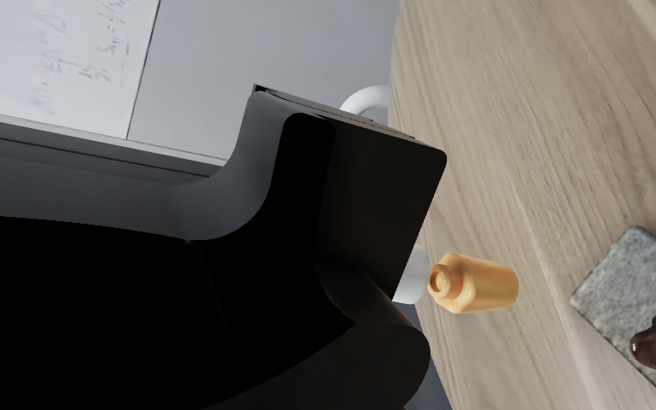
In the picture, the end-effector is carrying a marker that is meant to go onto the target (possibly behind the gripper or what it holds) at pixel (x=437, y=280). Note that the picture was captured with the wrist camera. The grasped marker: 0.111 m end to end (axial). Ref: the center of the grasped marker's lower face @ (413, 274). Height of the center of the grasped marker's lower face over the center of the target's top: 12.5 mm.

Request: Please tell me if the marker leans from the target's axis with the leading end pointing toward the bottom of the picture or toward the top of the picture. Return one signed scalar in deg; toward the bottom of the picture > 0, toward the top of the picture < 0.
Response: 6
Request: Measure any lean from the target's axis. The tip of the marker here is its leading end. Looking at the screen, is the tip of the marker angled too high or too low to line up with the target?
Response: Too low
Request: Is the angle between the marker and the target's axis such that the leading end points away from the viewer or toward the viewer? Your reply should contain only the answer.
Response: Toward
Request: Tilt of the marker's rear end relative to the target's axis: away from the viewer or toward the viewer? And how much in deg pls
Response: 10° away
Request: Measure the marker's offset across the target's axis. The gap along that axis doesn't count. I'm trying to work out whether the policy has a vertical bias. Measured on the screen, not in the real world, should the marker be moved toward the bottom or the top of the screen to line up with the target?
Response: Bottom
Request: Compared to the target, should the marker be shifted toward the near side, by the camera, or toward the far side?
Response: Toward the far side, 3.5 mm.
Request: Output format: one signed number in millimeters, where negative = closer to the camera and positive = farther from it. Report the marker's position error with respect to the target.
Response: -3.5
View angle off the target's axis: 47°
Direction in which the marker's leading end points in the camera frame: [0.93, 0.23, 0.30]
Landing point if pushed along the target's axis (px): (445, 277)
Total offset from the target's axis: 3.8 mm
